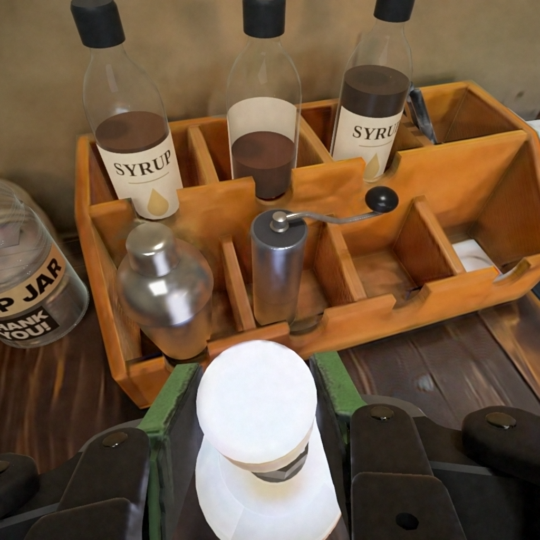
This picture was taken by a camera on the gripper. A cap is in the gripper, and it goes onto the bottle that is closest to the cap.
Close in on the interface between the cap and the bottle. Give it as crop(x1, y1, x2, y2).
crop(150, 280, 370, 500)
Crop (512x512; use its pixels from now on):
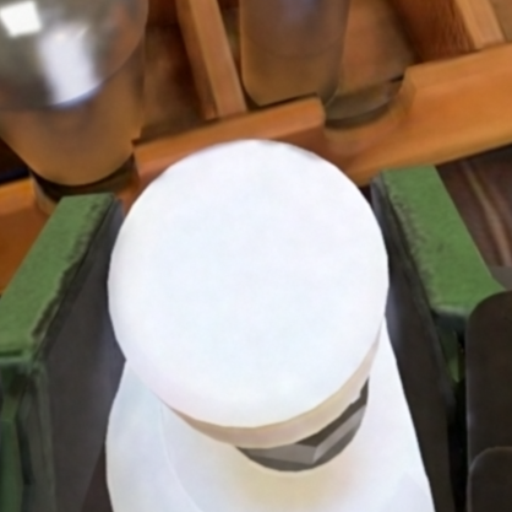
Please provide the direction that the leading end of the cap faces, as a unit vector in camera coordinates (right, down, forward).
[0.06, 0.58, 0.81]
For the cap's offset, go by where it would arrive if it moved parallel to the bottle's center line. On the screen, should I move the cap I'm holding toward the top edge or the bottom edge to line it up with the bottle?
top
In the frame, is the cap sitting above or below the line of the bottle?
Below
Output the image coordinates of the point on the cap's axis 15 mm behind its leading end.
(249,277)
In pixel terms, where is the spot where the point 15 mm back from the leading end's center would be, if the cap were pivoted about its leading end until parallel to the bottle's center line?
(259,272)
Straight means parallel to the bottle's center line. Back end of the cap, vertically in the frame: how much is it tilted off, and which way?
2°, down
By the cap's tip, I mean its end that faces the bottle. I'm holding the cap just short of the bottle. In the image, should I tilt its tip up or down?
Down
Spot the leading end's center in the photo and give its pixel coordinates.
(260,309)
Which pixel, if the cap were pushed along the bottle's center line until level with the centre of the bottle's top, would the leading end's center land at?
(260,366)
